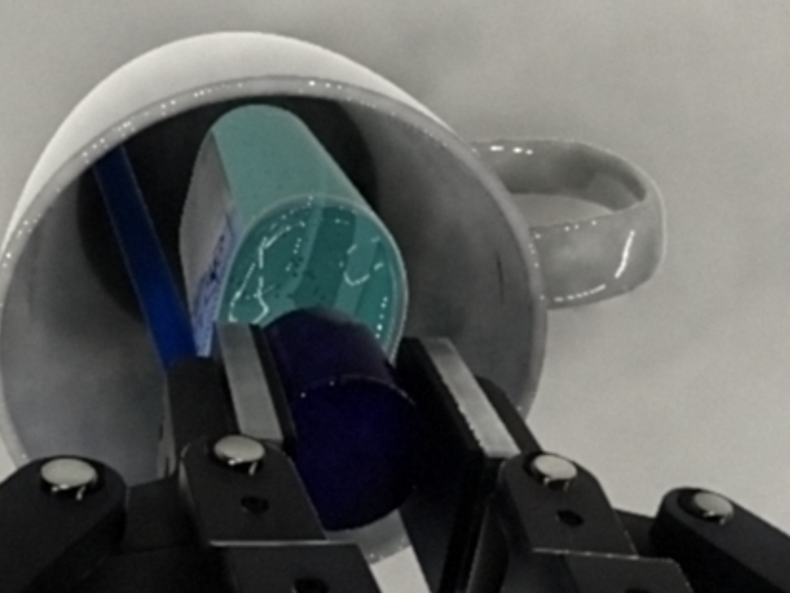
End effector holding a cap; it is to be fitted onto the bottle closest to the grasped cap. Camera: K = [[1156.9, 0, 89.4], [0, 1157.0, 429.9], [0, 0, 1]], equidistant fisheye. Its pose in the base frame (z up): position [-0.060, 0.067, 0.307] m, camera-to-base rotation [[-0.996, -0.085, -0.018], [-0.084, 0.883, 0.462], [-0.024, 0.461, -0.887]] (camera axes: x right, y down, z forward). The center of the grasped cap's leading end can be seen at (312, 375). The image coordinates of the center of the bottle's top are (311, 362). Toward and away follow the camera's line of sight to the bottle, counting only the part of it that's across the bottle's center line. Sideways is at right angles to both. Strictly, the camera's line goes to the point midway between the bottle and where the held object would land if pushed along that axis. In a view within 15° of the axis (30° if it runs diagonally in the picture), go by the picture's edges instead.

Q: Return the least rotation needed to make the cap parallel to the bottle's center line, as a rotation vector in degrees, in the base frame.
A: [0, 1, 0]
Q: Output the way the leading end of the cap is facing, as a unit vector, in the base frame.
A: [0.01, 0.01, -1.00]
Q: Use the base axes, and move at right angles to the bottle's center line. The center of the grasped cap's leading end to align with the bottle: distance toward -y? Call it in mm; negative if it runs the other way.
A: -3
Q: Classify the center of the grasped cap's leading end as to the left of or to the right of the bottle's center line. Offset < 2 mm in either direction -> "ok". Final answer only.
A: ok
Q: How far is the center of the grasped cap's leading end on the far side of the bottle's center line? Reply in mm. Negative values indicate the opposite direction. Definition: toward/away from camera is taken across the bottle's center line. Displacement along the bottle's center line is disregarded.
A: -4
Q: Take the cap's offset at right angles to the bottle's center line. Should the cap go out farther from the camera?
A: Yes
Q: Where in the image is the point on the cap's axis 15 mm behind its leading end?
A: (329, 420)
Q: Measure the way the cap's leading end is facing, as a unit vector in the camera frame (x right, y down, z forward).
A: [0.01, -0.46, 0.89]
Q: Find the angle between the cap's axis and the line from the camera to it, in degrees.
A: 26.5
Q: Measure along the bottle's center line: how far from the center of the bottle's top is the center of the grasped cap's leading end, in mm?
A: 13 mm
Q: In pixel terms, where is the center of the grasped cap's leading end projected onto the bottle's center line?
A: (324, 396)
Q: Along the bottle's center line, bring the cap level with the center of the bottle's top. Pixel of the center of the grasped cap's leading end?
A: (300, 342)
